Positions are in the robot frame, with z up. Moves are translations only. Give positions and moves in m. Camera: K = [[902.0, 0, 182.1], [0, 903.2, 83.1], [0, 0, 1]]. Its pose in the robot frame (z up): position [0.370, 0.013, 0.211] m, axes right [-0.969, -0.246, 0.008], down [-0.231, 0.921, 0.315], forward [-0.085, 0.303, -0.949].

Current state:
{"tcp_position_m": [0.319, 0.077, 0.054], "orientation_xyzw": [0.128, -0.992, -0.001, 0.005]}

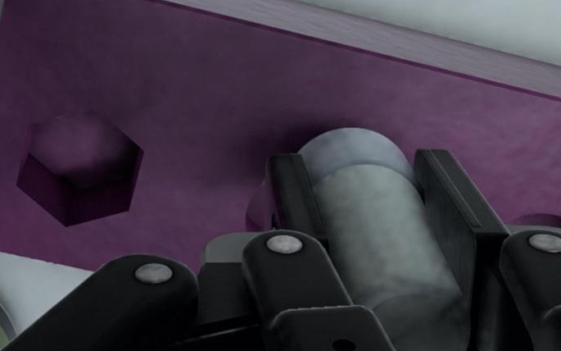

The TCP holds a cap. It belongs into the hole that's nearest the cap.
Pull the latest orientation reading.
[0.128, -0.992, -0.001, 0.005]

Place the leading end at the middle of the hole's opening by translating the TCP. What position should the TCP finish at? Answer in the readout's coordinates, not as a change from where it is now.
[0.320, 0.092, 0.040]

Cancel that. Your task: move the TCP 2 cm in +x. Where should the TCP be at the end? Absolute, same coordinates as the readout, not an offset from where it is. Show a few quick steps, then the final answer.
Now at [0.319, 0.077, 0.054]
Move by [0.020, 0.000, 0.000]
x: 0.319 + 0.020 = 0.339
y: 0.077 + 0.000 = 0.077
z: 0.054 + 0.000 = 0.054
So: [0.339, 0.077, 0.054]
